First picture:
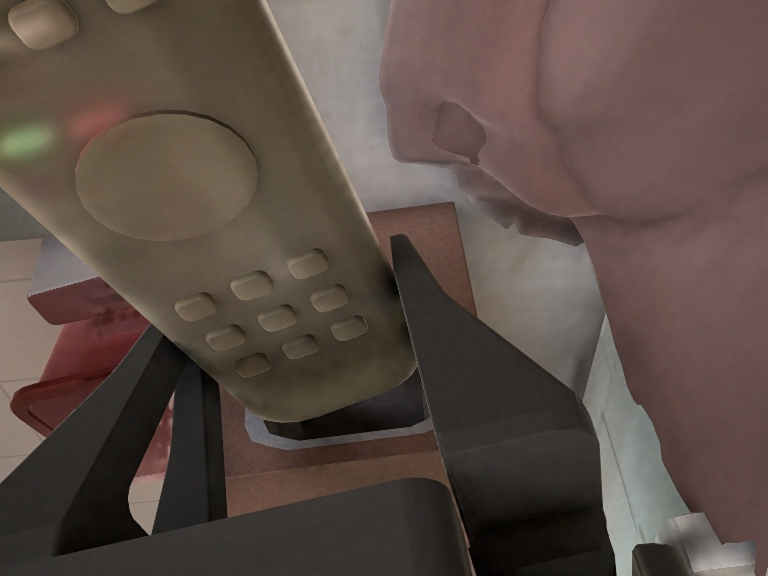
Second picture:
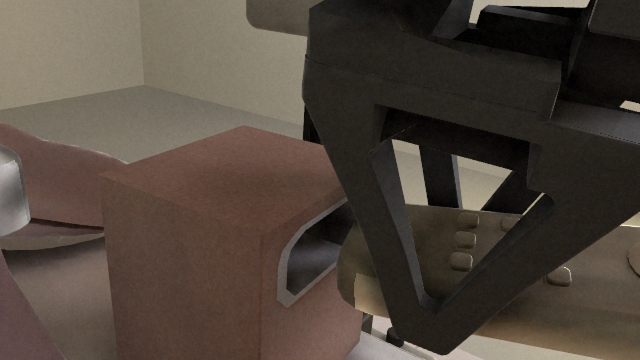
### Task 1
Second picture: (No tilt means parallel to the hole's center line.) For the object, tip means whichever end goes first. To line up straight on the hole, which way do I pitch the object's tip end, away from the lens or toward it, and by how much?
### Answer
Away from the lens, 6°
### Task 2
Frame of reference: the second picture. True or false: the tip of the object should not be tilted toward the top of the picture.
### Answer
False
